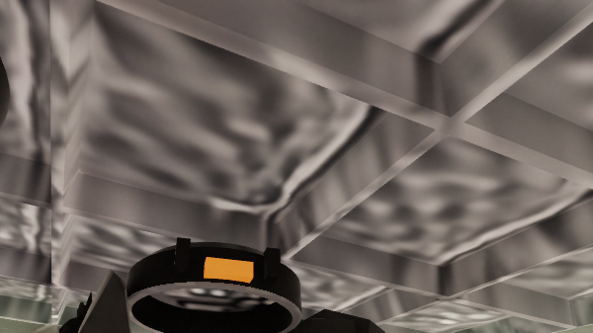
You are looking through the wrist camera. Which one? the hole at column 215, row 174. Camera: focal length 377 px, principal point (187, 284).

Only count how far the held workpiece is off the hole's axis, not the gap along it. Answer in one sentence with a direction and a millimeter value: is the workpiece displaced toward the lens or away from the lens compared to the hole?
It is displaced 28.0 mm away from the lens.
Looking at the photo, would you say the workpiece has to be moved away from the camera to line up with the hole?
No
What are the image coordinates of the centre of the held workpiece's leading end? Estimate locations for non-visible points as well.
(212, 278)
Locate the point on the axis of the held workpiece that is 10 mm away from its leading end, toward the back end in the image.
(211, 312)
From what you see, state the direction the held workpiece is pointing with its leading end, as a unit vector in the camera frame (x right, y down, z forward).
[0.07, -0.91, 0.40]
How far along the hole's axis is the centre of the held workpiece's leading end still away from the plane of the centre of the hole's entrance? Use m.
0.0130 m
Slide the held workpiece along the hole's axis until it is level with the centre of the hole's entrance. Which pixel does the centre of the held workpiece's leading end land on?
(214, 239)
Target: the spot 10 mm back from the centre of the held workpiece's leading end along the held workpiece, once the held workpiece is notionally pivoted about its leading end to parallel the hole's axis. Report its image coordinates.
(211, 312)
